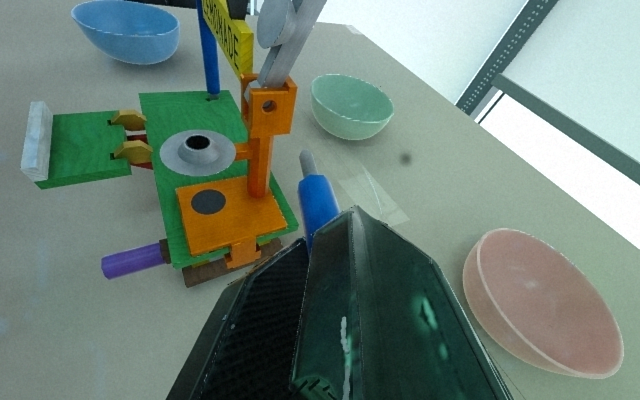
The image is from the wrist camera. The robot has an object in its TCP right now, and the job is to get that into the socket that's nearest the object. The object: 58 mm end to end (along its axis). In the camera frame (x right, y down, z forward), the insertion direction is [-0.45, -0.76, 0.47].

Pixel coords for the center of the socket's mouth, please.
(269, 107)
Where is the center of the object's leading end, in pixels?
(304, 152)
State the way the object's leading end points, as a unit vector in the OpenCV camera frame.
[-0.18, -0.67, 0.72]
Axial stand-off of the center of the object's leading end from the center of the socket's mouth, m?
0.034 m
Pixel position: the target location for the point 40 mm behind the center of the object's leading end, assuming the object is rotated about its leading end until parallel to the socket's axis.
(350, 225)
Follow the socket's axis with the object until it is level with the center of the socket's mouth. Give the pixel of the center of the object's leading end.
(276, 107)
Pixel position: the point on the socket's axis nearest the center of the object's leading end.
(296, 153)
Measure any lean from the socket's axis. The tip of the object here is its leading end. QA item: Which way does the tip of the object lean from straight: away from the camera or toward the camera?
The tip leans 19° away from the camera.
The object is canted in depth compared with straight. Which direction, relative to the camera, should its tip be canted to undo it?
Toward the camera
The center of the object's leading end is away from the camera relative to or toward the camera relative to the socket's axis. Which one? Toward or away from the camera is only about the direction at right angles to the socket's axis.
Away
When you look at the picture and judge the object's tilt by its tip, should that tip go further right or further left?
The tip should go further left.
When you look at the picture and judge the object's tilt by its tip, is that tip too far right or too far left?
The tip is too far right.
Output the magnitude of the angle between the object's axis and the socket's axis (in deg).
22°
